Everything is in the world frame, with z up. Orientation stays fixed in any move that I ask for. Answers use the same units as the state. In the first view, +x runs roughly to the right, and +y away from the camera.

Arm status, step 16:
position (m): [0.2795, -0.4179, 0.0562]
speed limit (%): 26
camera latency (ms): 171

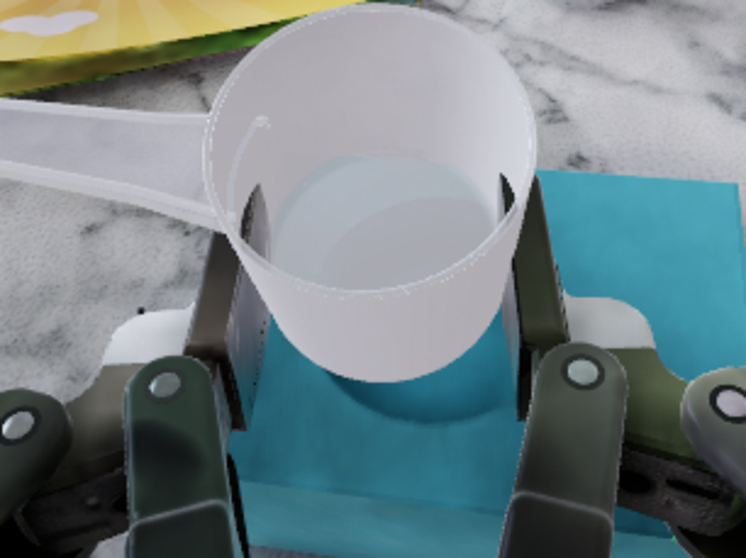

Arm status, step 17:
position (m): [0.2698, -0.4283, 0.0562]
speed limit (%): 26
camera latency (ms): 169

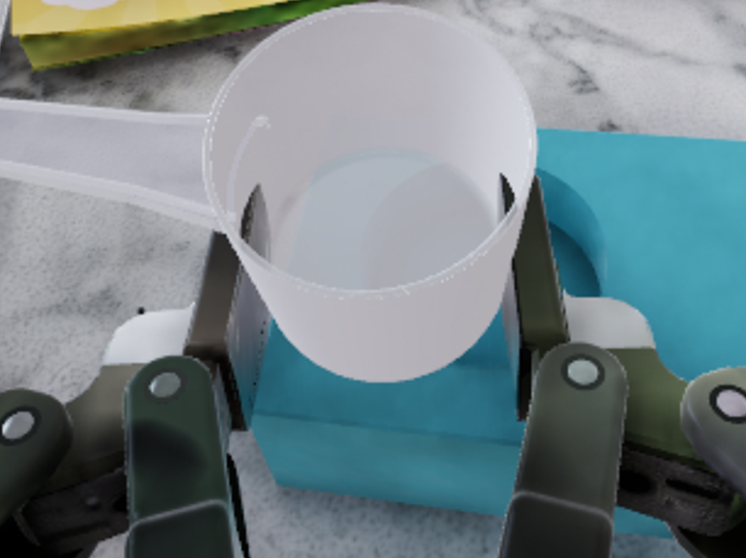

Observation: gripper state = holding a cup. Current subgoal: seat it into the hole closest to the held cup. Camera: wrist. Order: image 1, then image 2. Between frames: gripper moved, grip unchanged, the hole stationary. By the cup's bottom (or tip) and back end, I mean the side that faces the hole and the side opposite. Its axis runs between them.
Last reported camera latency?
169 ms

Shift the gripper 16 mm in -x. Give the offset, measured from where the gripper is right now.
[-0.0160, 0.0000, 0.0000]

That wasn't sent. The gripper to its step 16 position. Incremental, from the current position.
[0.0097, 0.0104, 0.0000]
